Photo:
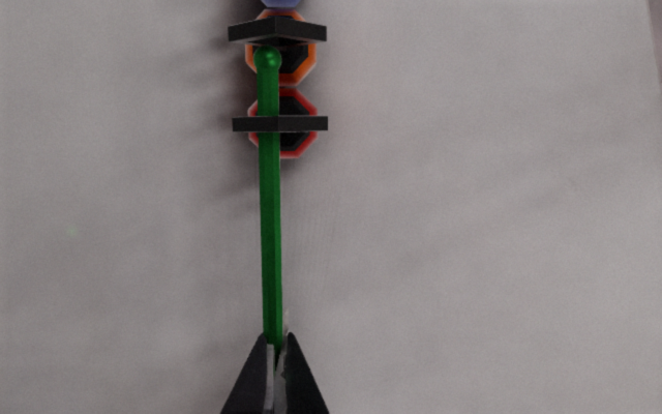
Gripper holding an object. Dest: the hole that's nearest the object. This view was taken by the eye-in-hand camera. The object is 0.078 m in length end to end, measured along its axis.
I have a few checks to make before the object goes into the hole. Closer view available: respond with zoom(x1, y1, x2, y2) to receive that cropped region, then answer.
zoom(160, 0, 400, 240)
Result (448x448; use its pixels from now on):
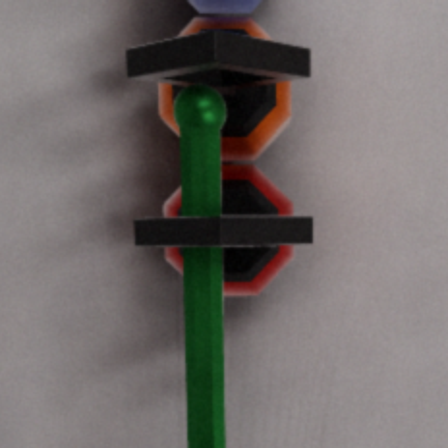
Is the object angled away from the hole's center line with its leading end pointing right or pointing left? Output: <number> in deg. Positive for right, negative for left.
+0.8
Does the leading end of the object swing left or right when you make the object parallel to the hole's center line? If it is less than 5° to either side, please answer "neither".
neither
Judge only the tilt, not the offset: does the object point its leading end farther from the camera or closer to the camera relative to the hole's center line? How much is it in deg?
0.2° closer
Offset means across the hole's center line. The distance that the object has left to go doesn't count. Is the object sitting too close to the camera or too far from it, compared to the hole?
Too close
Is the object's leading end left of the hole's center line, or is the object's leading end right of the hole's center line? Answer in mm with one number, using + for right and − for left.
-2.1
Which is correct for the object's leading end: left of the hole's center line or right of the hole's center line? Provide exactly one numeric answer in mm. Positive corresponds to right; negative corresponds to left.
-2.1
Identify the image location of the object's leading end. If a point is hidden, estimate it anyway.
(199, 83)
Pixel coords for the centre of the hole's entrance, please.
(219, 77)
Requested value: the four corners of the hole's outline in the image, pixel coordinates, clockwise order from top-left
(161, 77), (216, 67), (276, 77), (221, 86)
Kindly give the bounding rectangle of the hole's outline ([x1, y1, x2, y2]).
[161, 67, 276, 86]
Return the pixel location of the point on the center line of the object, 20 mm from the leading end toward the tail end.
(203, 283)
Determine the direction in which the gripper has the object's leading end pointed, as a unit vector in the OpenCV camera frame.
[0.00, -0.99, -0.17]
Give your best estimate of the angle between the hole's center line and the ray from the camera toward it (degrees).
81.1
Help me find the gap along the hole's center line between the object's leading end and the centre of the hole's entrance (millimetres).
1.1
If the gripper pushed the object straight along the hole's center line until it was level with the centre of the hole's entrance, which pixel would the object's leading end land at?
(198, 72)
